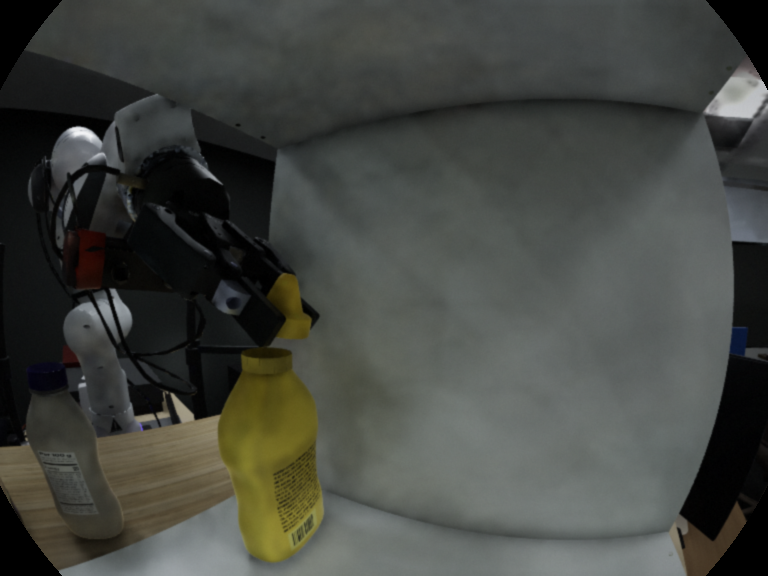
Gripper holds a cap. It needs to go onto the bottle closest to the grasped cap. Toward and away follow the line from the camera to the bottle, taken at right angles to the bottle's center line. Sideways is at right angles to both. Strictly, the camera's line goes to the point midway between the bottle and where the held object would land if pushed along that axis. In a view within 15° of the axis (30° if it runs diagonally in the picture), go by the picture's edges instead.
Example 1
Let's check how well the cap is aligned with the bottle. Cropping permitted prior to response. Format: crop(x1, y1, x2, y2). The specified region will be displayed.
crop(210, 260, 330, 380)
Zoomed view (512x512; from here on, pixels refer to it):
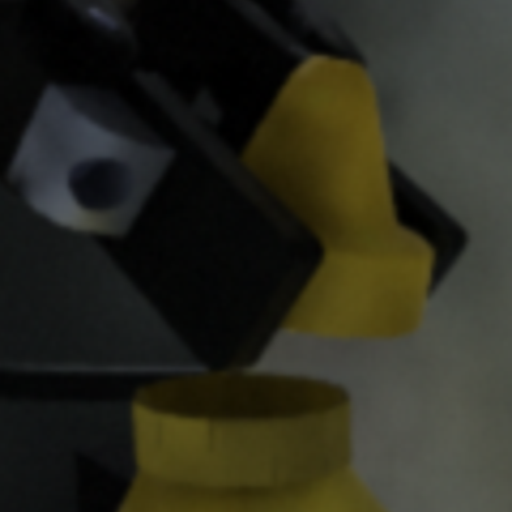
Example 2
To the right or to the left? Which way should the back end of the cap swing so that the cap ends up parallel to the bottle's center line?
left
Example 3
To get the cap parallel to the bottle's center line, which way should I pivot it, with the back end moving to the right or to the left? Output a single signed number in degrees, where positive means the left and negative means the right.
+10
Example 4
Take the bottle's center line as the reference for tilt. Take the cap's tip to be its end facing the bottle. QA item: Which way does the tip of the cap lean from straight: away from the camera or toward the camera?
The tip leans 5° away from the camera.
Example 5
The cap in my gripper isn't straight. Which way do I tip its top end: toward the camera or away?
Away from the camera.
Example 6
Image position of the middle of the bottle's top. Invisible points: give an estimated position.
(241, 394)
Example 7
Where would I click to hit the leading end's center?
(292, 299)
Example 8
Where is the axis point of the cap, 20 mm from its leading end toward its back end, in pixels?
(317, 164)
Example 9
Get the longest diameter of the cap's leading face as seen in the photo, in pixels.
260
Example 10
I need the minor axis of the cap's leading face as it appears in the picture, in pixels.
58
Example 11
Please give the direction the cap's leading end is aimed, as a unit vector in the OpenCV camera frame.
[-0.21, 0.98, 0.01]
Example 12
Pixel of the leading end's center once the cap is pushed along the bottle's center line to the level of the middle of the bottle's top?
(294, 394)
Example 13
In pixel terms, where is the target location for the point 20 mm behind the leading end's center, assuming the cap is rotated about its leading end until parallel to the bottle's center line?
(293, 161)
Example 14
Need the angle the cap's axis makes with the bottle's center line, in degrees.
11
